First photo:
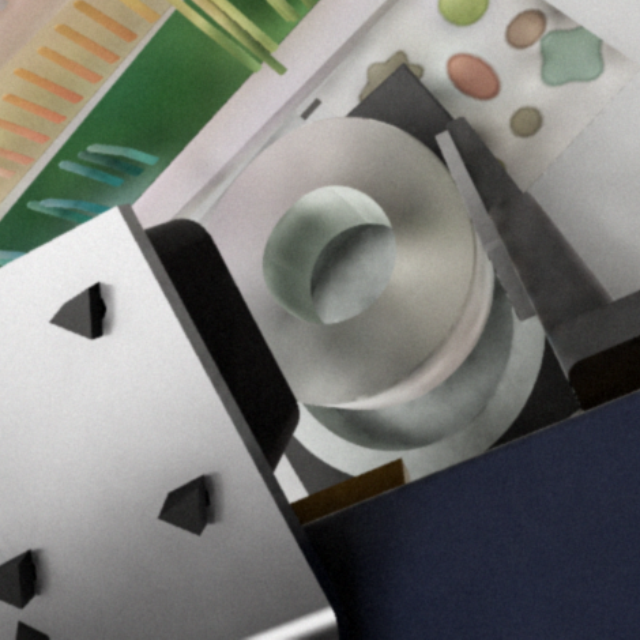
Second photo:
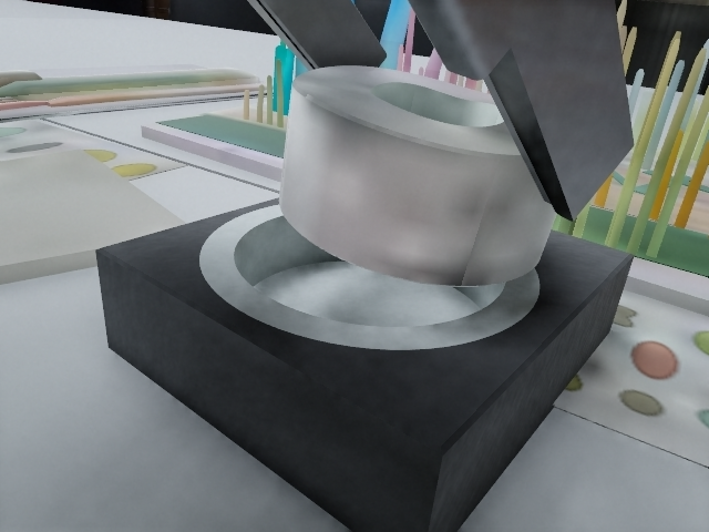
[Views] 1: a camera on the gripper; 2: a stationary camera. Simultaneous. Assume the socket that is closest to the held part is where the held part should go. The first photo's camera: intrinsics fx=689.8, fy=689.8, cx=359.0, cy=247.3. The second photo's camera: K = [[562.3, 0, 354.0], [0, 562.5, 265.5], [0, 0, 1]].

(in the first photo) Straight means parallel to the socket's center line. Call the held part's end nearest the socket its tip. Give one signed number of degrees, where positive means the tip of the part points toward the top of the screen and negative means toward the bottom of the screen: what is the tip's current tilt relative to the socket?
-5

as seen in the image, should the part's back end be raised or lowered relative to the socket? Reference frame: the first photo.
it should be lowered.

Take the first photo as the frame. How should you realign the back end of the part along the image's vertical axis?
Tilt it down

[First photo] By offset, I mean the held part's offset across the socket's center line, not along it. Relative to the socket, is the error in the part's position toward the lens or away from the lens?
Away from the lens

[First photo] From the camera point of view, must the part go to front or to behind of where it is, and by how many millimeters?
To front, 5.5 mm

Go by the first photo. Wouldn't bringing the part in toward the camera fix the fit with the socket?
Yes

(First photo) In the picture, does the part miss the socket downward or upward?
It misses upward in the picture.

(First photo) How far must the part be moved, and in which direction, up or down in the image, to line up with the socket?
9.0 mm down

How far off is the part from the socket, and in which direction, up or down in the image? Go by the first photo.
9.0 mm up

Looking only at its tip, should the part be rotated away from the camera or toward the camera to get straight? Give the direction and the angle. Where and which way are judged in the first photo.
Toward the camera, 3°

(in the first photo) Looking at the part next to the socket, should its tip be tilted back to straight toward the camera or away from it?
Its tip should be tilted back toward the camera.
